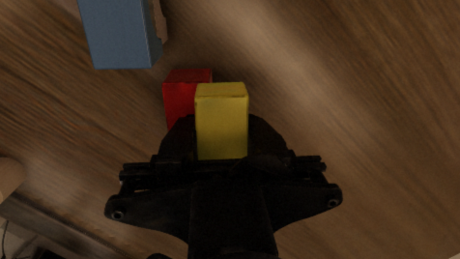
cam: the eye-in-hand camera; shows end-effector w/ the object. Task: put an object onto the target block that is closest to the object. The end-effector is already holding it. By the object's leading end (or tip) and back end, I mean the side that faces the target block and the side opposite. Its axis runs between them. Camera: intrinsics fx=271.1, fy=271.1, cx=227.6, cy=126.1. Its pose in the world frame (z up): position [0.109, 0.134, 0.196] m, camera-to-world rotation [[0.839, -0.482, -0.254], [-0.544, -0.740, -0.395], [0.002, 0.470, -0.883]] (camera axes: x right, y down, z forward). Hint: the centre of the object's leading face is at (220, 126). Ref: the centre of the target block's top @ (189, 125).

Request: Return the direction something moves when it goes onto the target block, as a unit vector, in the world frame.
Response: [0.00, 0.00, -1.00]
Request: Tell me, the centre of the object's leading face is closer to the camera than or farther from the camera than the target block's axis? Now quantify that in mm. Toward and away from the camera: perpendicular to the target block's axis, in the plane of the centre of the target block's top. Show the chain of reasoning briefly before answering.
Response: Leading end at (220, 126), target block at (189, 125)
Gap along the axis ≈ 4.9 mm
Pushed straight on, it lands at (221, 123)
Its miss has a component of 6.7 px closer to the camera
Scale that way ≈ 1.3 px/mm
Offset = 6.7 / 1.3 = 5.2 mm
Answer: Closer, 5.2 mm
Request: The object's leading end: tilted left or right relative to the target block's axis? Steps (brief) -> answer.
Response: Leading end at (220, 126)
20 mm back along its center line: (222, 139)
If it were straight, that would be at (220, 142)
The difference has a component of 1.6 px right
At about 1.67 px/mm, that's 1.6 / 1.67 = 1.0 mm
Its back end leans asin(1.0 / 20) = 3° that way, so its leading end points left
Answer: Left
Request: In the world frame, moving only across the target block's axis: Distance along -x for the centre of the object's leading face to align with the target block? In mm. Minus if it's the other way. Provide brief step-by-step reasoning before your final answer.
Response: Move right ≈ -21.3 mm, along [0.73, -0.68, 0.00]
Move farther from the camera ≈ 5.2 mm, along [-0.68, -0.73, 0.00]
x: -21.3 × 0.73 + 5.2 × -0.68 = -19.1 mm
Answer: 19.1
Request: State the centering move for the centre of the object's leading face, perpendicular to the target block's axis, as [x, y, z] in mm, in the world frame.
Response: [-19.1, 10.8, 0.0]
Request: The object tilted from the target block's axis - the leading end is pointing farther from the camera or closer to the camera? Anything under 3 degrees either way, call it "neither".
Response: Farther
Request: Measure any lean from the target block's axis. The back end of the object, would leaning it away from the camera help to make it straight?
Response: Yes
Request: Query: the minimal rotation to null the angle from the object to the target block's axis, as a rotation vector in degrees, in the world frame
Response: [2, -6, 0]
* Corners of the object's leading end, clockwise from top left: (196, 82), (244, 81), (242, 165), (200, 166)
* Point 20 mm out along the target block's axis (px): (184, 140)
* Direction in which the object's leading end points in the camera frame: [-0.07, -0.39, 0.92]
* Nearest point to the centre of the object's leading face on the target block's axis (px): (188, 128)
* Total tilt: 6 degrees
